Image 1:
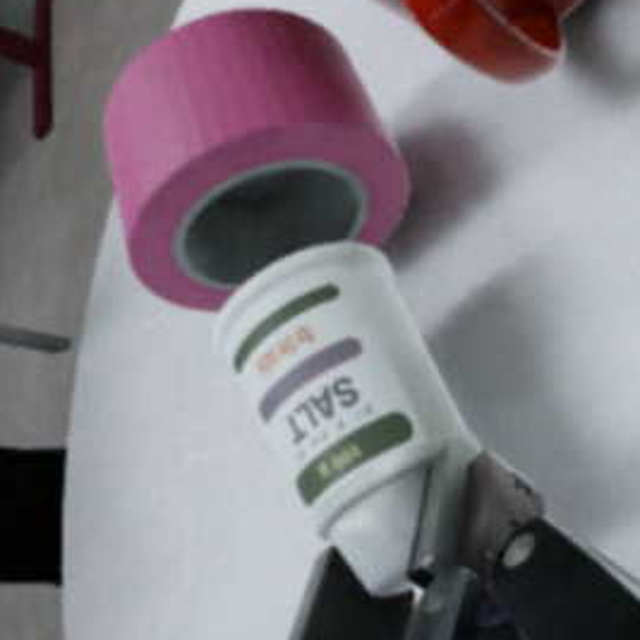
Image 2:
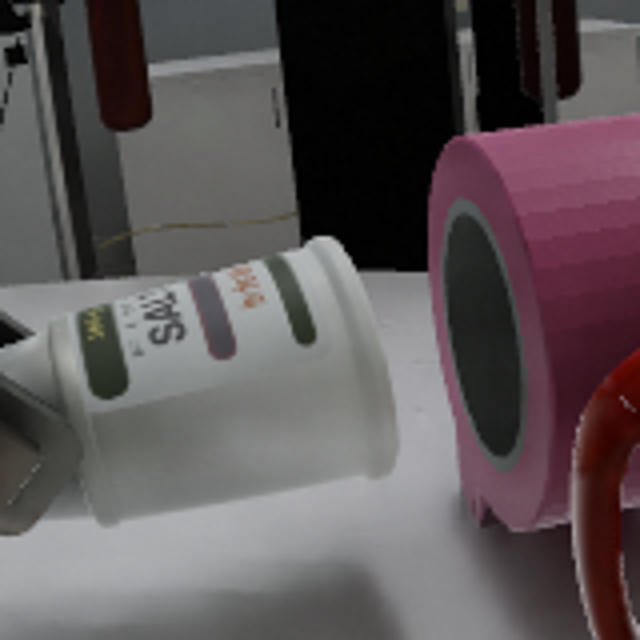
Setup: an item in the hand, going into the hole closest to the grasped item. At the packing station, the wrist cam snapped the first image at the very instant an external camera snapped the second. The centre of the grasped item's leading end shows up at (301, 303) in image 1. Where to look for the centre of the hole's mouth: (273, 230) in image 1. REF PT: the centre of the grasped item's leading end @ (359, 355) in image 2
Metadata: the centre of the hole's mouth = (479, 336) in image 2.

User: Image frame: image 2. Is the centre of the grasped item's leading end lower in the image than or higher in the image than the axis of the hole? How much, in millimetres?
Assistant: 0.0 mm
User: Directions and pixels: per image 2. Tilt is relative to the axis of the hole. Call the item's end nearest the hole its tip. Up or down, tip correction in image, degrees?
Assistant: Down 6°
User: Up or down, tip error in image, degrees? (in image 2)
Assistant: Up 6°
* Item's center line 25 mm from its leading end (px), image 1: (347, 392)
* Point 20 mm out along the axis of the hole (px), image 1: (296, 296)
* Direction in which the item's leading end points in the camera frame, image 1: [-0.43, -0.70, 0.57]
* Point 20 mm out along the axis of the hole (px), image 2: (373, 353)
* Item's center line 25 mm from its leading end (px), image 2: (223, 391)
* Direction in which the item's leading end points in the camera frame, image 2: [0.95, -0.23, 0.19]
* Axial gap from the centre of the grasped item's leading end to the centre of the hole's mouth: 22.7 mm
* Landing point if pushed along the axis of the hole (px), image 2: (481, 335)
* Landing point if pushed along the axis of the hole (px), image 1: (274, 228)
